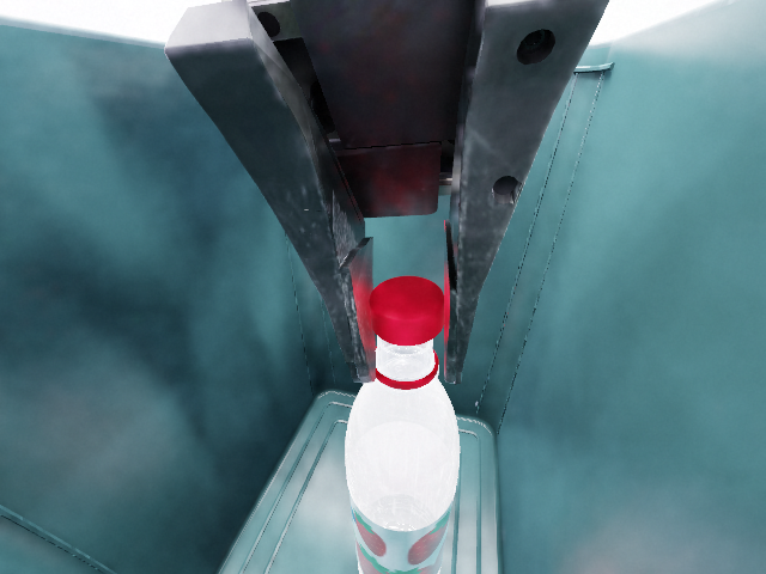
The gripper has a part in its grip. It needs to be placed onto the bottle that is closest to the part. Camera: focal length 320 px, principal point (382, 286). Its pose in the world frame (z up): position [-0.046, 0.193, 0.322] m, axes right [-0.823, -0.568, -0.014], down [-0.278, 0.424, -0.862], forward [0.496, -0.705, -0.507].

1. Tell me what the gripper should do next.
Swing the part's tail end 4° right and 6° away from the camera, pivoting on its lower end. Shift the part 2.5 mm towards the camera. Then slide it straight on.
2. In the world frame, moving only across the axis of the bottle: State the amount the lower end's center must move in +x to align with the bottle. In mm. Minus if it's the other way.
-0.5
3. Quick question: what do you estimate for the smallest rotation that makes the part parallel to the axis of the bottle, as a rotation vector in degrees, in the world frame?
[7, 0, 0]
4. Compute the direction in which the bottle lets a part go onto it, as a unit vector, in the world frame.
[0.00, 0.00, -1.00]
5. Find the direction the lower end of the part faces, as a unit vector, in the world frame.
[0.00, -0.12, -0.99]
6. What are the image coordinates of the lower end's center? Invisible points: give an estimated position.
(407, 319)
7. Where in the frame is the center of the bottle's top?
(404, 337)
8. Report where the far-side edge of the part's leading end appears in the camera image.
(407, 297)
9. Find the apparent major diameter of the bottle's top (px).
56 px
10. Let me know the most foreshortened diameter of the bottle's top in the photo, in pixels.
36 px
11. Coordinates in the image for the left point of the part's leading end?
(371, 320)
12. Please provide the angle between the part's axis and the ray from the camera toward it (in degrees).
48°
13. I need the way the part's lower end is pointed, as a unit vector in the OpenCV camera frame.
[0.08, 0.81, 0.59]
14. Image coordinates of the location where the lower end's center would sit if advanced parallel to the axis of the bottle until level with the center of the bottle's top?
(407, 333)
